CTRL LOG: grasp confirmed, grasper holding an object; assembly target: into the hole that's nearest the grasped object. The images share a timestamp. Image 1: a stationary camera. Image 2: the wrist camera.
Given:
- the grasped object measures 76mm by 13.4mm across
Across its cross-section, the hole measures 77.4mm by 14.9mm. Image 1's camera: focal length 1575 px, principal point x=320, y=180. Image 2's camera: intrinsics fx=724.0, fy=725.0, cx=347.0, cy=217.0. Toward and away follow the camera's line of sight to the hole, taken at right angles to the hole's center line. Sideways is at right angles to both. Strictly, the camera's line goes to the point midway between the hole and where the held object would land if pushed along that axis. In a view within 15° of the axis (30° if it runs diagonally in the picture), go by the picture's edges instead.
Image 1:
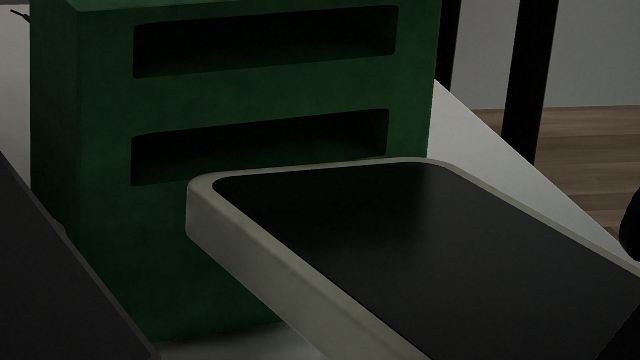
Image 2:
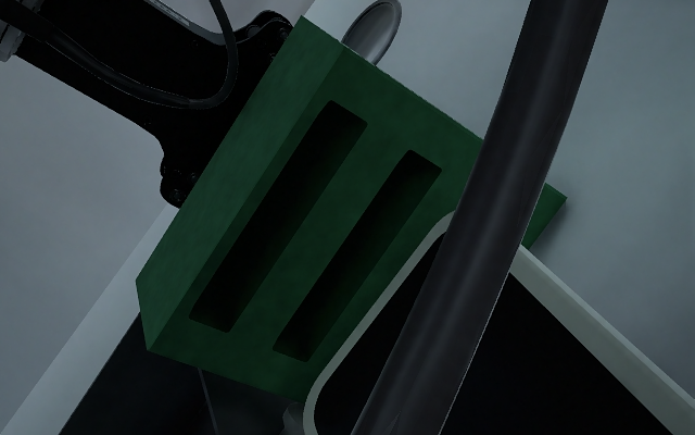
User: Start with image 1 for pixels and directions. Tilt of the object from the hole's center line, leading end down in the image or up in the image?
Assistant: down

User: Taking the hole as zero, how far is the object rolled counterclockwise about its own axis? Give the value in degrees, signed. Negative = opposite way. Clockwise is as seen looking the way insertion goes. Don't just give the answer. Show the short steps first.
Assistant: Across its leading end, its midline runs from x=306, y=210 to x=310, y=163
Matched to the hole, that would run from x=307, y=210 to x=309, y=163
So it's rolled about 2° clockwise
So: -2

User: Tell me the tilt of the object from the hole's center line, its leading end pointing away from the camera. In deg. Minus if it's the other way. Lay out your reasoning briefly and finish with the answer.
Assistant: If it were straight, the object would be seen about 35° from end-on
It's seen about 32° from end-on
Its tail end leans 35 - 32 = 3° closer to the camera, so its leading end points farther from the camera
So: +3

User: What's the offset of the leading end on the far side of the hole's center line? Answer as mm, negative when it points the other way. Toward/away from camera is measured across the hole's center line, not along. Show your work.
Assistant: Image 1: leading end at x=308, y=187, hole at x=264, y=145
Image 2: leading end at x=390, y=312, hole at x=354, y=260
Let g be the gap along the axis, d the offset away from image 1's camera, and s the offset downward in image 1
s ≈ 0.5 mm
In image 1 it looks 15.8 mm out along the axis: 0.54 g + 0.84 d = 15.8
In image 2 it looks -0.3 mm across the axis (right is positive): 0.95 d - 0.33 s = -0.3
Solving: g = 29.5 mm, d = -0.1 mm
So: -0.1

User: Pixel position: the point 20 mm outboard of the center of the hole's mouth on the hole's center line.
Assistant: x=295, y=172

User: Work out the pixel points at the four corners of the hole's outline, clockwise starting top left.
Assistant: x=131, y=135, x=389, y=107, x=385, y=155, x=130, y=186

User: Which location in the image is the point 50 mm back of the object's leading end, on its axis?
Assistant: x=402, y=251

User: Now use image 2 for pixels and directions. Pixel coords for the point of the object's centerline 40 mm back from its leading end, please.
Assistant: x=445, y=401

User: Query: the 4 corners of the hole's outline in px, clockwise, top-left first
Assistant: x=408, y=147, x=443, y=169, x=306, y=363, x=269, y=349

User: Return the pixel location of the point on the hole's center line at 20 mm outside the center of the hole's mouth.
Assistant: x=378, y=294

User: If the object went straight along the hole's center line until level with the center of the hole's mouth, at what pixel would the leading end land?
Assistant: x=354, y=262

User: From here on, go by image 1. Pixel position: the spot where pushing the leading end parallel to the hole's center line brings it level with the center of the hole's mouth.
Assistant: x=262, y=146
